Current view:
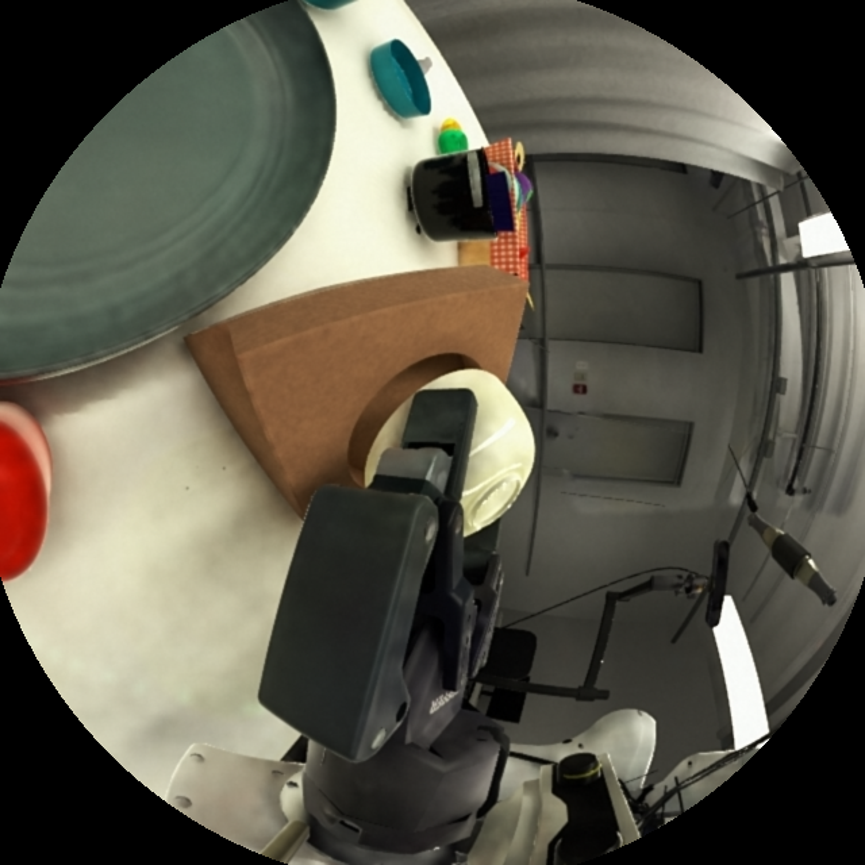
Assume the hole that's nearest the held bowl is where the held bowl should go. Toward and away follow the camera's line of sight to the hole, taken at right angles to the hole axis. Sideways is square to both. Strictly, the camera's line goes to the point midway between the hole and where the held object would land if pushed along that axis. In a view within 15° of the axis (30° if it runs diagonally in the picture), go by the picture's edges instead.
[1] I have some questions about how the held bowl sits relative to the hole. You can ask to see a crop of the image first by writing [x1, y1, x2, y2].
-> [270, 260, 580, 570]
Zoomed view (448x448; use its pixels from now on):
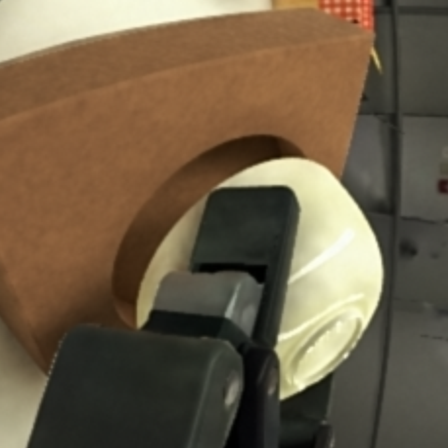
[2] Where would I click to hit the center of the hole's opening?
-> (223, 246)
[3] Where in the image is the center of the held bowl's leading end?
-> (250, 272)
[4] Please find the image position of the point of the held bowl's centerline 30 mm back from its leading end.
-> (311, 334)
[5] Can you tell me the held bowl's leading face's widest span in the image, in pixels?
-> 252 px
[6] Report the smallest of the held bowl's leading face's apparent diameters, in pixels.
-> 142 px
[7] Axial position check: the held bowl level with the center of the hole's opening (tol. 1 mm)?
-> No
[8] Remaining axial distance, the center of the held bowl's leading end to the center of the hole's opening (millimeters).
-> 14.7 mm
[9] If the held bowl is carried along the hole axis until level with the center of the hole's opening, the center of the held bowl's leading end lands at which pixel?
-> (223, 245)
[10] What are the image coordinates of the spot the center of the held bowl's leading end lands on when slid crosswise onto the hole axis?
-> (249, 273)
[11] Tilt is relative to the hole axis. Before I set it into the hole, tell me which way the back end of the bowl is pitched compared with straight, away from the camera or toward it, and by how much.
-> Toward the camera by 3.6°
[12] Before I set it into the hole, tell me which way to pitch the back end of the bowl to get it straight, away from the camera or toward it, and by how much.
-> Away from the camera by 3.6°
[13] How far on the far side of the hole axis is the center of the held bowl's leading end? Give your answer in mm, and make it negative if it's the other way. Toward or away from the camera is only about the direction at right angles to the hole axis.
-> -0.3
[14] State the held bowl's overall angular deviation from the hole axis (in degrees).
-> 3.6 deg
